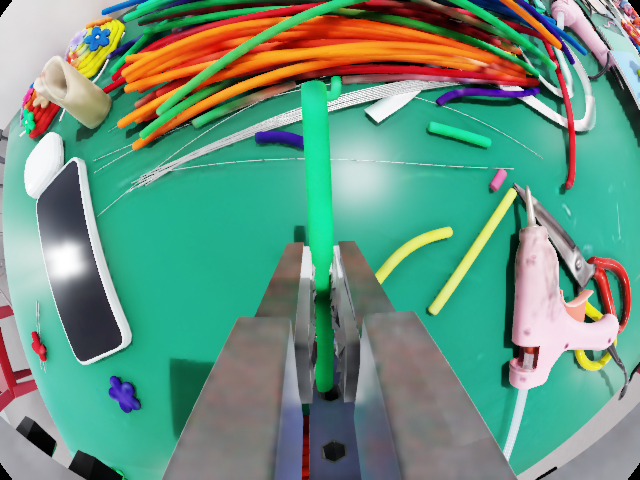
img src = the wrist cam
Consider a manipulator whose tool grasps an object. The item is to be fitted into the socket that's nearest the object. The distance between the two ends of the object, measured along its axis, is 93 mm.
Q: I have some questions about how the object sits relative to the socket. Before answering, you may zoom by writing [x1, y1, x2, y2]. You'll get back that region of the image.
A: [250, 320, 370, 440]
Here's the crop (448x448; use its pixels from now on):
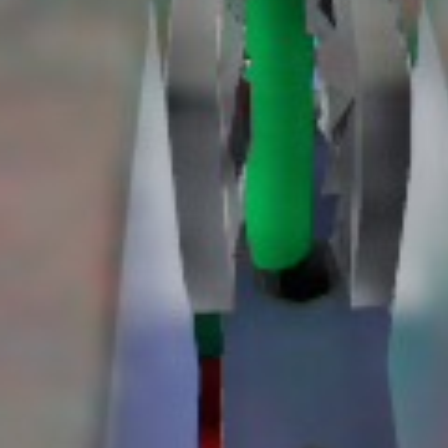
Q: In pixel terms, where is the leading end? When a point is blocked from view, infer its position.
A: (275, 254)
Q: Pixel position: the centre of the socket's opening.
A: (300, 272)
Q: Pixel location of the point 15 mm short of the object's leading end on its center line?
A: (271, 136)
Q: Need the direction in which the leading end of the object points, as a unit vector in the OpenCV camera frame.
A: [0.03, 0.96, 0.28]
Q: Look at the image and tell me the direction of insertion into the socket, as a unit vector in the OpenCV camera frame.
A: [0.11, 0.93, 0.34]
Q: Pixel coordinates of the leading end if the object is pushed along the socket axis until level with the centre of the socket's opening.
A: (278, 270)
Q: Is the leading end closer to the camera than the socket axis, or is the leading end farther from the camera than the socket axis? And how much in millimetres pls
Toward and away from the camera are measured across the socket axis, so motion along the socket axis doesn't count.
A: 1 mm farther
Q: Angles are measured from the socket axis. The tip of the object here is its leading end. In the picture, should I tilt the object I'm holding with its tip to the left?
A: No
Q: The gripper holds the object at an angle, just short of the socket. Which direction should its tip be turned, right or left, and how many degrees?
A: Right, 5.0 degrees
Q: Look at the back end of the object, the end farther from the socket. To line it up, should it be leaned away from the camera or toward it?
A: Toward it
